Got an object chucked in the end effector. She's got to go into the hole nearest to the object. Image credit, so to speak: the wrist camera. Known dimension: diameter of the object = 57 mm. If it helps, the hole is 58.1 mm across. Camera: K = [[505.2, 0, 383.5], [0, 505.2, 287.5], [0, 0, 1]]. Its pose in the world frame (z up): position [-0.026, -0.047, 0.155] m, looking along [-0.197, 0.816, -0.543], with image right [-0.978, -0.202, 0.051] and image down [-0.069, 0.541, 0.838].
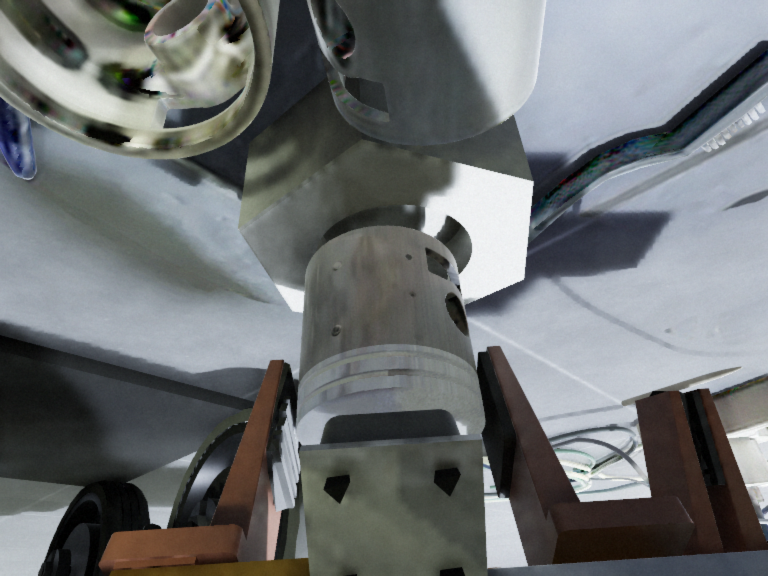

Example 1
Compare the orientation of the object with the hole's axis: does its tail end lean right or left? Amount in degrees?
0°
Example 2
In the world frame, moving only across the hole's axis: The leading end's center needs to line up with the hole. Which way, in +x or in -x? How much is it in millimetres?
-x, 3.7 mm
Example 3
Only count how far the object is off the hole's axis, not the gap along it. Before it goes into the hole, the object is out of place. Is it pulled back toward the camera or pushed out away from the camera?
Pushed out
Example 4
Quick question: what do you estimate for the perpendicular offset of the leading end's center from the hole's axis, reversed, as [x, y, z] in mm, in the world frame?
[-3.7, -6.7, 0.0]
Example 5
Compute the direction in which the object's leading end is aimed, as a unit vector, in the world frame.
[-0.02, 0.10, -0.99]
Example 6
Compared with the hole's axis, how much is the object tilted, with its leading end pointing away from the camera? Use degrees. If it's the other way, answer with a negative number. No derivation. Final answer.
6
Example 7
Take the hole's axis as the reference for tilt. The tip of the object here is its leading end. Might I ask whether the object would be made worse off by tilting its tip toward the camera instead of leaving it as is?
No
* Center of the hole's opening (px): (394, 257)
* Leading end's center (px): (381, 280)
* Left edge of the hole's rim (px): (316, 263)
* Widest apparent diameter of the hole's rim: 157 px
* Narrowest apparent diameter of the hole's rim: 93 px
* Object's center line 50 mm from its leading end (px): (389, 401)
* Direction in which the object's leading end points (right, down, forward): [-0.05, -0.78, 0.63]
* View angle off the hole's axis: 54°
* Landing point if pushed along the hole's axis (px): (381, 267)
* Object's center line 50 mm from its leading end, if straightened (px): (389, 408)
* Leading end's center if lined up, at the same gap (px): (395, 270)
